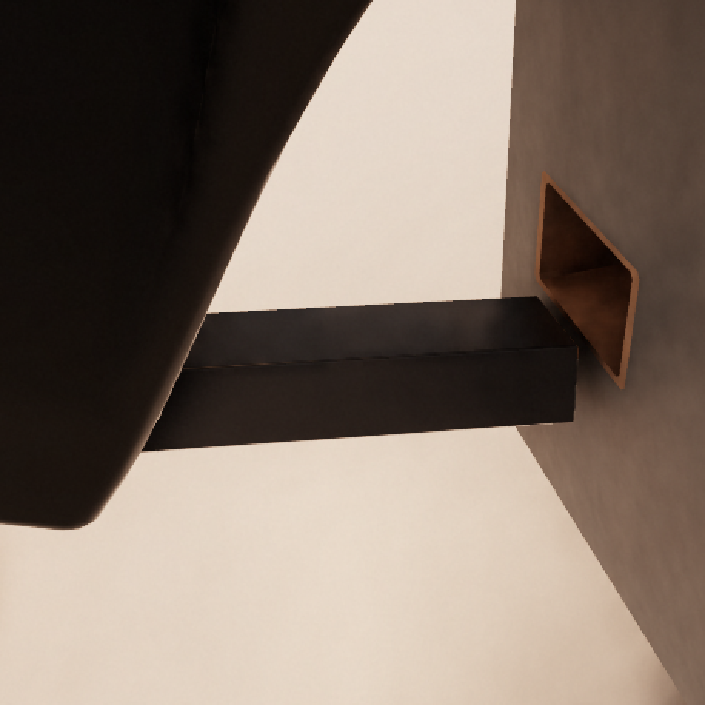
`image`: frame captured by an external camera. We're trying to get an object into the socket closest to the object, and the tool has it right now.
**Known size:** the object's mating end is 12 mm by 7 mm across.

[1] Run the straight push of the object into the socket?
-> No. Swing the object's back end 9° down in the image and 6° towards the camera, pivoting on its leading end. Twist it 15° clockwise, as seen from its back end. Shift the object 6 mm up in the image and 5 mm towards the camera. Then push it straight in.
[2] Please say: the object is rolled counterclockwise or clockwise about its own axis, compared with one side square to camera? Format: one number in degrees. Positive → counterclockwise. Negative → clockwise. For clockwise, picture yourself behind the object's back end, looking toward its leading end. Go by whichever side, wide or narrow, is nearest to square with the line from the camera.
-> -24
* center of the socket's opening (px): (581, 276)
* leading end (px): (556, 356)
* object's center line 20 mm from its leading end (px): (325, 370)
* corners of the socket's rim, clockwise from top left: (546, 180), (632, 274), (618, 379), (539, 277)
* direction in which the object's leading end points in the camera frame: [0.99, -0.05, 0.14]
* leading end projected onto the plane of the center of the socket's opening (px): (573, 352)
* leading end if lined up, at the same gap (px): (563, 280)
